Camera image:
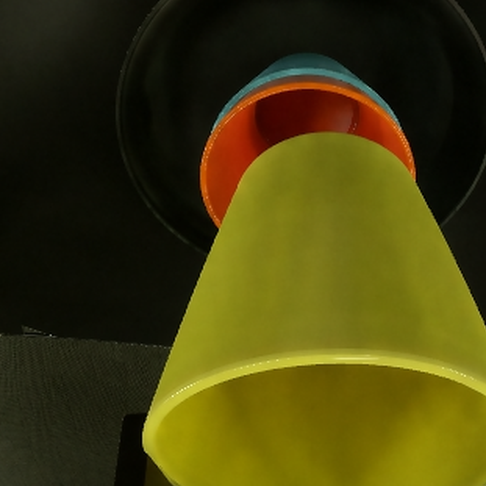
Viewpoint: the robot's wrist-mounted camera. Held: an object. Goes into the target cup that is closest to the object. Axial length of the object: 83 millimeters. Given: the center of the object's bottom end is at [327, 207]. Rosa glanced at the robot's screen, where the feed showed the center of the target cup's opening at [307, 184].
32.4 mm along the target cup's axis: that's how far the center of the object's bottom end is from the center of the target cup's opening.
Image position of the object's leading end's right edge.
[417, 207]
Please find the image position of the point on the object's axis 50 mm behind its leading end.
[331, 337]
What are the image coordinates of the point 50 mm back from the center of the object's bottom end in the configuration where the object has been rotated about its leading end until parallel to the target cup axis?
[333, 315]
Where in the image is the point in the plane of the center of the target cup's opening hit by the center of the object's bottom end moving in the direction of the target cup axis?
[323, 163]
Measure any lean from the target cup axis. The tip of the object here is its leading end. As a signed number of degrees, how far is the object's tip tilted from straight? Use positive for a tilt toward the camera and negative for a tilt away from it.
+9°
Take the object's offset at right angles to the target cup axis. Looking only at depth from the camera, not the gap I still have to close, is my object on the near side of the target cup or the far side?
It's on the near side.
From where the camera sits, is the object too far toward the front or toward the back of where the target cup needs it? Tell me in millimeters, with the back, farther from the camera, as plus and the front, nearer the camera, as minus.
-8 mm
